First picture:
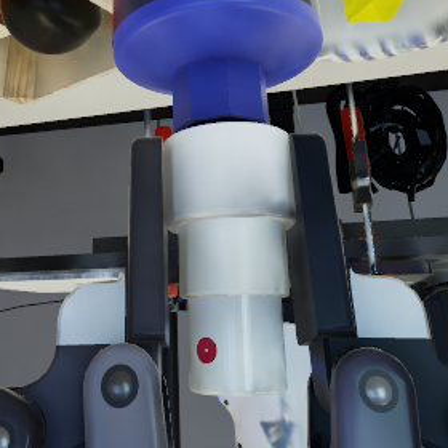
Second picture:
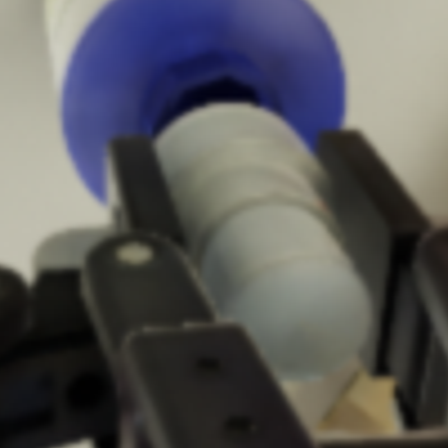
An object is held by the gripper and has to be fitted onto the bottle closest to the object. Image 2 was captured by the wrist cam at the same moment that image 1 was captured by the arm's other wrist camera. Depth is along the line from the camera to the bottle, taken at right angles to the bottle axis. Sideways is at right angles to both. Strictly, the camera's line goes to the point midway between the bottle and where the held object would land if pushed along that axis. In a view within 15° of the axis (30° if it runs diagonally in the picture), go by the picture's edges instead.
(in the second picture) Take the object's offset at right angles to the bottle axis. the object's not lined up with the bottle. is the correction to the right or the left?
to the right
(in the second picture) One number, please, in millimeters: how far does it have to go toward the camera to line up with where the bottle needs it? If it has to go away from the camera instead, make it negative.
+5.9 mm
